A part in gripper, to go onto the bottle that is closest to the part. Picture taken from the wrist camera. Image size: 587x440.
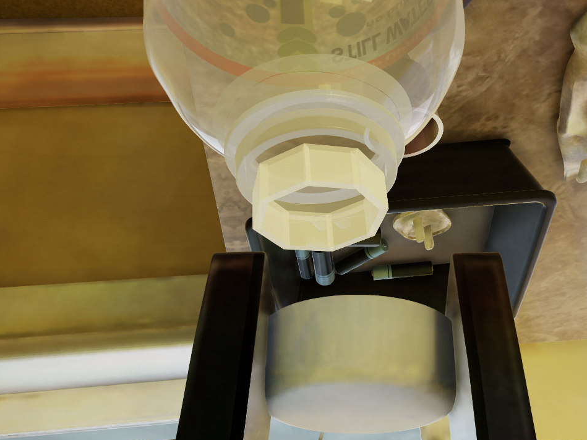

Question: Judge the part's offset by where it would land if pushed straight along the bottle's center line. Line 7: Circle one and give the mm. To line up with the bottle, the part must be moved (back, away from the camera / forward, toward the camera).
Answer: Back, away from the camera, 5 mm
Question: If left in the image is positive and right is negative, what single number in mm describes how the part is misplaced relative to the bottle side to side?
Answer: -4 mm
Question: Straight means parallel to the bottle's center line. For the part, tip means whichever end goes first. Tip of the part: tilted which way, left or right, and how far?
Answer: 5° to the right
